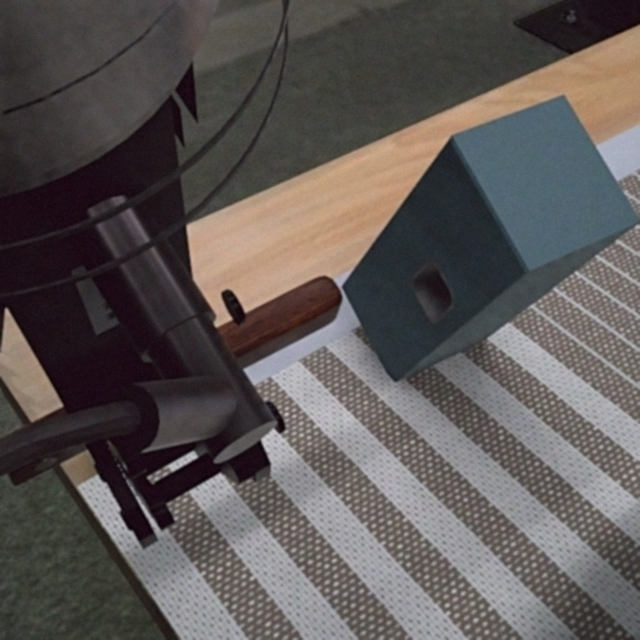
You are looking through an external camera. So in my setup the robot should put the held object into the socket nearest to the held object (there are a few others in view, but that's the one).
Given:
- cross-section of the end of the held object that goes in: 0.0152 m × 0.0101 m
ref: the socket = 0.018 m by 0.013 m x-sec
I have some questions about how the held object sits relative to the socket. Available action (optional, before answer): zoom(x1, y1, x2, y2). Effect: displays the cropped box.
zoom(190, 90, 510, 410)
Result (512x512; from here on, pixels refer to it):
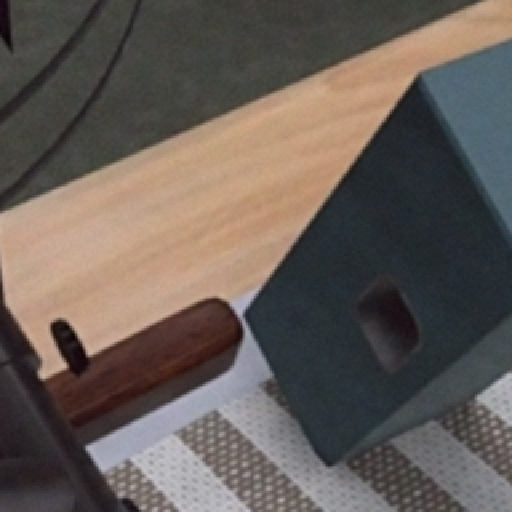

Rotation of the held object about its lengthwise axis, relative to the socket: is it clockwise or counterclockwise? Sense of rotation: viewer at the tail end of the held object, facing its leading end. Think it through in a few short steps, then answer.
Across its leading end, its midline runs from [218, 308] to [246, 347]
Matched to the socket, that would run from [219, 306] to [245, 349]
So it's rolled about 9° counterclockwise
Final answer: Counterclockwise

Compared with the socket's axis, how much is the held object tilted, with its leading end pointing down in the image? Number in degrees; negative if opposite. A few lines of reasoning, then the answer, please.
Leading end at [232, 327]
30 mm back along its center line: [78, 406]
If it were straight, that would be at [72, 394]
The difference has a component of 13.5 px down in the image
At about 6.25 px/mm, that's 13.5 / 6.25 = 2.2 mm
Its tail end leans asin(2.2 / 30) = 4° that way, so its leading end points up in the image
Final answer: -4

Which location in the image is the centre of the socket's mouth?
[387, 323]

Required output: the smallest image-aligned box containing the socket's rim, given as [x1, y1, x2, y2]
[357, 278, 418, 367]

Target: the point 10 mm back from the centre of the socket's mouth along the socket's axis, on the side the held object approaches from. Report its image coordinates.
[339, 344]

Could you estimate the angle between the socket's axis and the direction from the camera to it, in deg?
62

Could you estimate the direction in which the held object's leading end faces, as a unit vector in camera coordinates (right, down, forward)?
[0.83, -0.43, 0.36]

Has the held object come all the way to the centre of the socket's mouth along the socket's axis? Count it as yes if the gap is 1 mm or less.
No

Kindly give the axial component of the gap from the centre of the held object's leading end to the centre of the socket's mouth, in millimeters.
26.8

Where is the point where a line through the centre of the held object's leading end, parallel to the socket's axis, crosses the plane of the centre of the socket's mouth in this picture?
[364, 273]

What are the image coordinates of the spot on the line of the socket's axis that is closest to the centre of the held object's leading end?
[256, 380]
